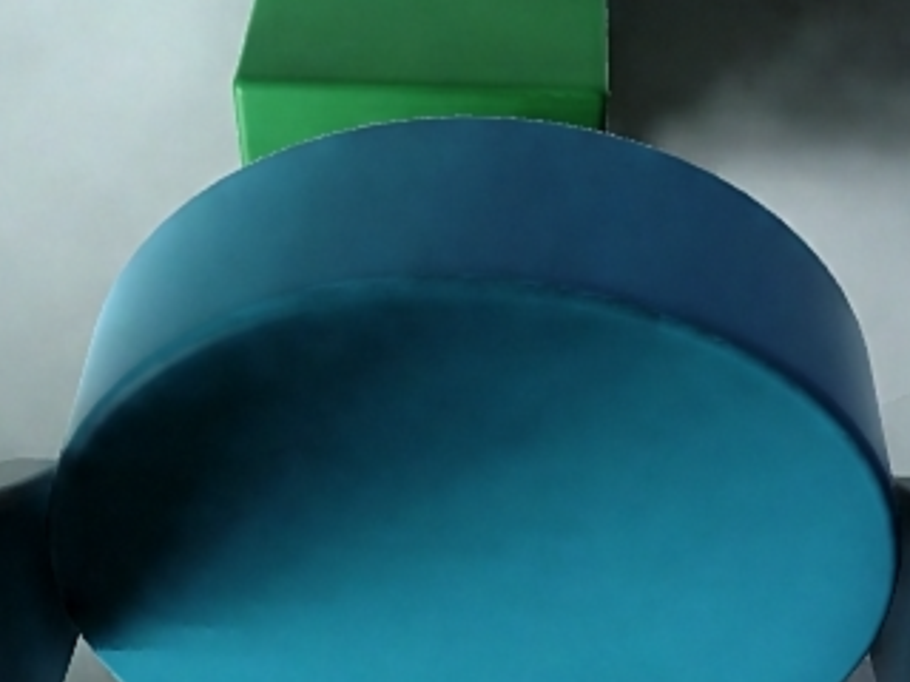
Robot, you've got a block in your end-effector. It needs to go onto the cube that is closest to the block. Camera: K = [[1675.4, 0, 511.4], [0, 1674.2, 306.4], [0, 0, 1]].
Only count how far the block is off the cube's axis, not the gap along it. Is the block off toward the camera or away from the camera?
toward the camera
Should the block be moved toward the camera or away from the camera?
away from the camera
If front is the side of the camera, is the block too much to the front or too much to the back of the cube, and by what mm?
Too much to the front, 1 mm.
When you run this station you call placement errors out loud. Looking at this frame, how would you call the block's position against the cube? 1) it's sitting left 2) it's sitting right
2
